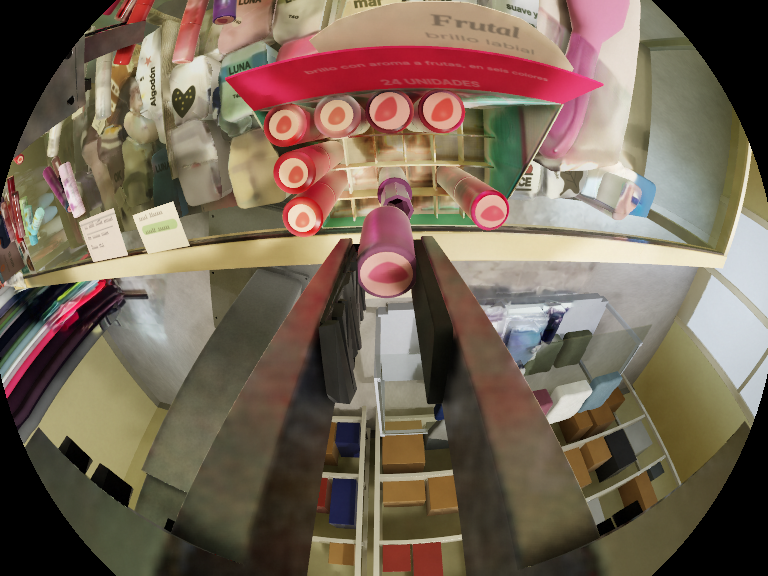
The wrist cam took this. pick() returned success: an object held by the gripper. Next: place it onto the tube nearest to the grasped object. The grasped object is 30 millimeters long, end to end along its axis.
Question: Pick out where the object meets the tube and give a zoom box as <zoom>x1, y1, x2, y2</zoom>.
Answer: <zoom>290, 190, 420, 320</zoom>
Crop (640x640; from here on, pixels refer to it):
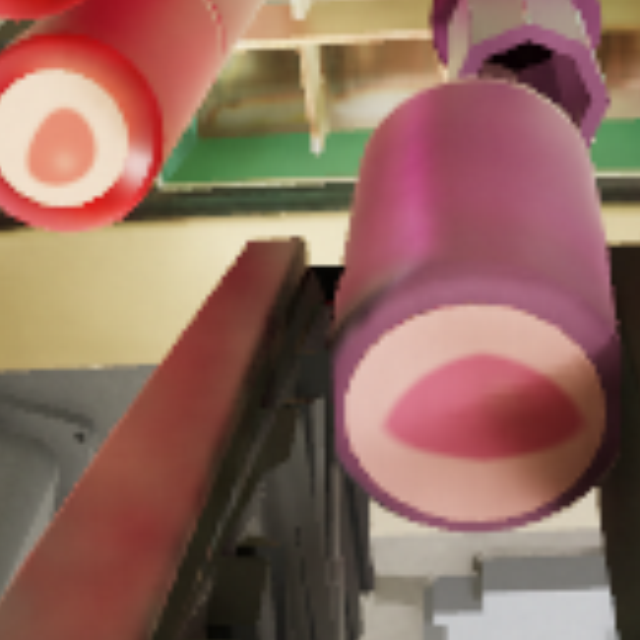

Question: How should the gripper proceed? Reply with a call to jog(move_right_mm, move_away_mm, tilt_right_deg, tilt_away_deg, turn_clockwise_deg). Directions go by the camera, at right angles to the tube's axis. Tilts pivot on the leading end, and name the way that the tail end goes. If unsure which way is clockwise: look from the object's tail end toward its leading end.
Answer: jog(4.6, -2.4, 1, -4, 0)
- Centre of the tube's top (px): (529, 100)
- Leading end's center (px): (476, 184)
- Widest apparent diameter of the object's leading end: 235 px
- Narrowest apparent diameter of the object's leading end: 212 px
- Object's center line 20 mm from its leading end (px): (475, 322)
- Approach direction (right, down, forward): [0.00, -0.55, 0.84]
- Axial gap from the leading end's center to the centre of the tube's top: 11.8 mm
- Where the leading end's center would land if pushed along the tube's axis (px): (474, 134)
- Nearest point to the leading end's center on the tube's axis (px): (537, 147)
